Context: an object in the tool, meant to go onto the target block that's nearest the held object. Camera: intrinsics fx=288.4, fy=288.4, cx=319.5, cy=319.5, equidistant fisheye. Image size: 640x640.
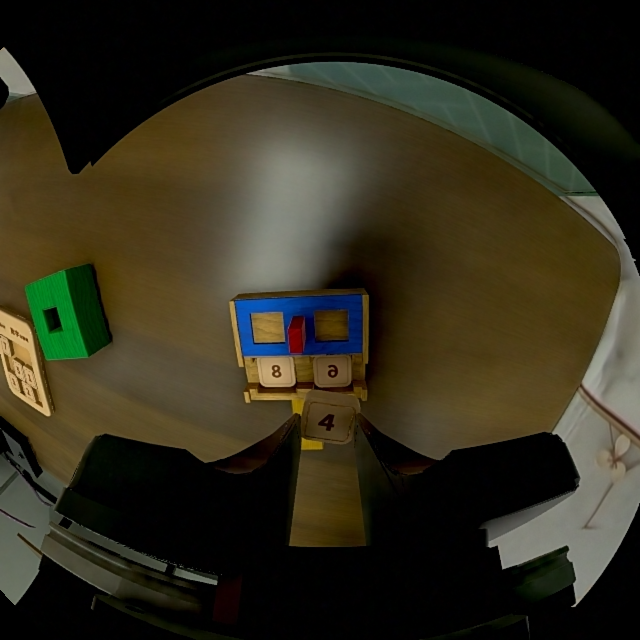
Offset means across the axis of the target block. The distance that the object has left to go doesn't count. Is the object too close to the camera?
Yes.
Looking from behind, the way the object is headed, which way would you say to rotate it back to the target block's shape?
Counterclockwise.
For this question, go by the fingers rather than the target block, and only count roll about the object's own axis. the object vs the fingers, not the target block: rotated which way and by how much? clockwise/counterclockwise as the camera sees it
clockwise, 12°
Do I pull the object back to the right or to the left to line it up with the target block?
right
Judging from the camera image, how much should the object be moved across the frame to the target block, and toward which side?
2.8 mm toward the right
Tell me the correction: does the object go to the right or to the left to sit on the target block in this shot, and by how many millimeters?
To the right, 2.8 millimeters
